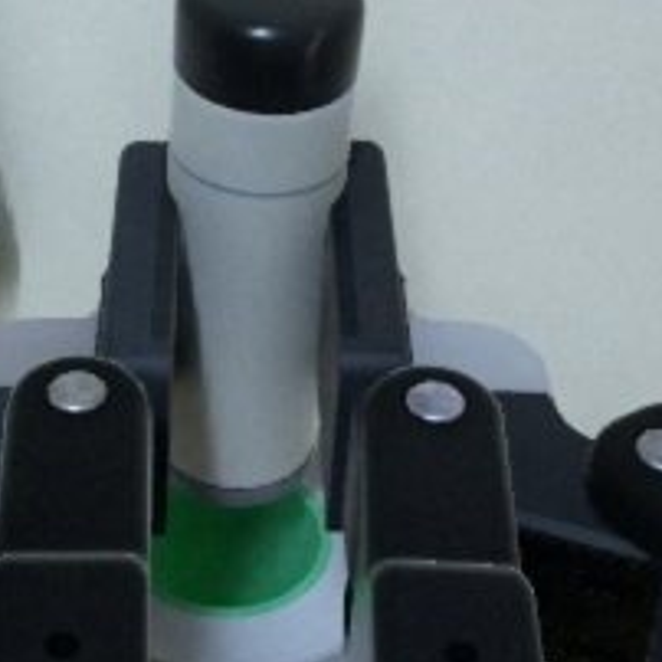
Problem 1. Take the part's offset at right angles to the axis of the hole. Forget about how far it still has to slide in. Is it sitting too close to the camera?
No
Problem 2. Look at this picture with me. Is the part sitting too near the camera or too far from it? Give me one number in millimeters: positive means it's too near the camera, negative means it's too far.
-4.5 mm
